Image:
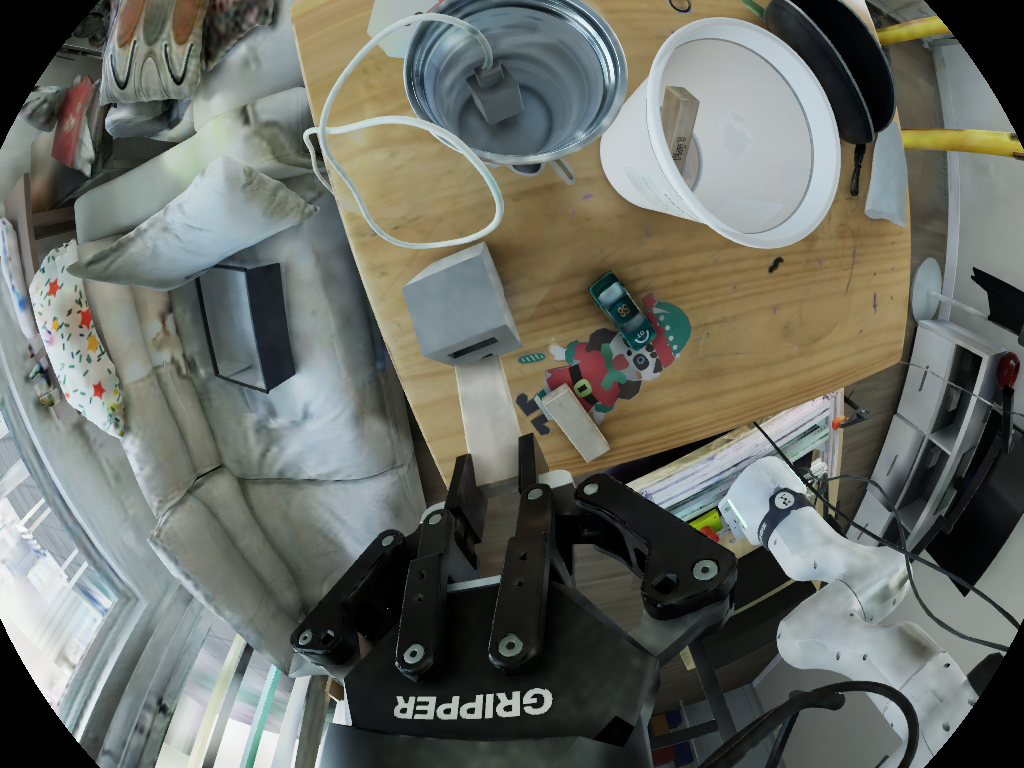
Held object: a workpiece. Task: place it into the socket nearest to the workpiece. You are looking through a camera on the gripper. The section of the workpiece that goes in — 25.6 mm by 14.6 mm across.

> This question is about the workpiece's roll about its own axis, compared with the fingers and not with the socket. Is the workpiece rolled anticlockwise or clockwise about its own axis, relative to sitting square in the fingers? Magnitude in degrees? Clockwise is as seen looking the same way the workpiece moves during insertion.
11 degrees clockwise
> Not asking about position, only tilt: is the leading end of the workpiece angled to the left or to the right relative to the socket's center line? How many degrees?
5 degrees right
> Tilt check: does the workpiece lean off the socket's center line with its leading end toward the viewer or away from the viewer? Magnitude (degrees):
37 degrees away
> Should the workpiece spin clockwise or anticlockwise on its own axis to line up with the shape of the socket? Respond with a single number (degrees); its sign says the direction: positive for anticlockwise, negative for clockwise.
10
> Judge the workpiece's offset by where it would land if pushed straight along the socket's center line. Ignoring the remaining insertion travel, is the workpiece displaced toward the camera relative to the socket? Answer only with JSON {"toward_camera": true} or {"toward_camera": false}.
{"toward_camera": false}
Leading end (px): (479, 368)
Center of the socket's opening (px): (473, 348)
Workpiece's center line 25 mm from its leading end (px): (486, 401)
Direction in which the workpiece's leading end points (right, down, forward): [-0.20, -0.72, 0.67]
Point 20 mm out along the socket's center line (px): (485, 383)
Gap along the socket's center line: 9 mm
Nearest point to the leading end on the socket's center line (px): (479, 364)
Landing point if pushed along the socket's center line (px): (474, 352)
